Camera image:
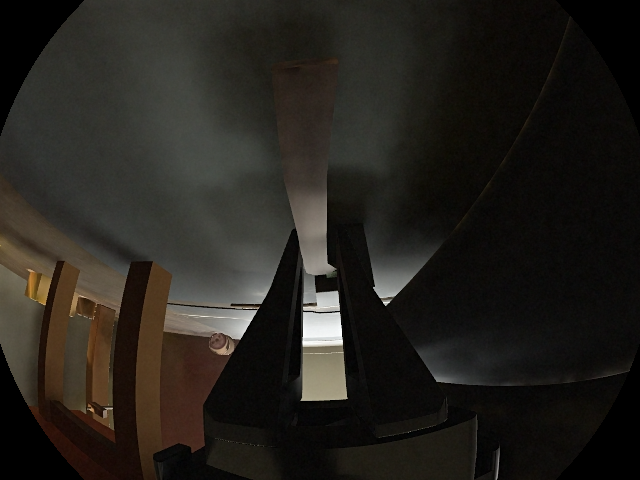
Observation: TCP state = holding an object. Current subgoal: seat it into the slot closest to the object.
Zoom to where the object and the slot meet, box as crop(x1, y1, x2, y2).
crop(250, 190, 370, 310)
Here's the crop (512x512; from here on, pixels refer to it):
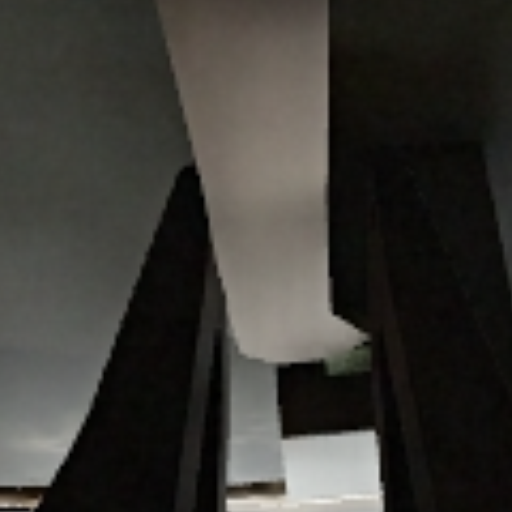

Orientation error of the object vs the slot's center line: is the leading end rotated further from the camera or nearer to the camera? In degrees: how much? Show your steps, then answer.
If it were straight, the object would be seen about 21° from end-on
It's seen about 14° from end-on
Its tail end leans 21 - 14 = 7° nearer to the camera, so its leading end points further from the camera
So: 7° further

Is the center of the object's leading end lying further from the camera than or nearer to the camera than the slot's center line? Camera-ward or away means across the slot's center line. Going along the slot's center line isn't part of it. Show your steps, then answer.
Leading end at [302, 353], slot at [387, 357]
Gap along the axis ≈ 6.6 mm
Pushed straight in, it lands at [303, 369]
Its miss has a component of 18.6 px nearer to the camera
Scale that way ≈ 6.39 px/mm
Offset = 18.6 / 6.39 = 2.9 mm
So: Nearer

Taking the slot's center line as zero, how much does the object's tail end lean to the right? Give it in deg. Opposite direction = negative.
1
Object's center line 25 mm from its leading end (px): [302, 301]
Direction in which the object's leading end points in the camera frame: [0.01, 0.38, 0.93]
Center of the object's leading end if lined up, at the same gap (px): [390, 340]
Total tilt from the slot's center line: 7°
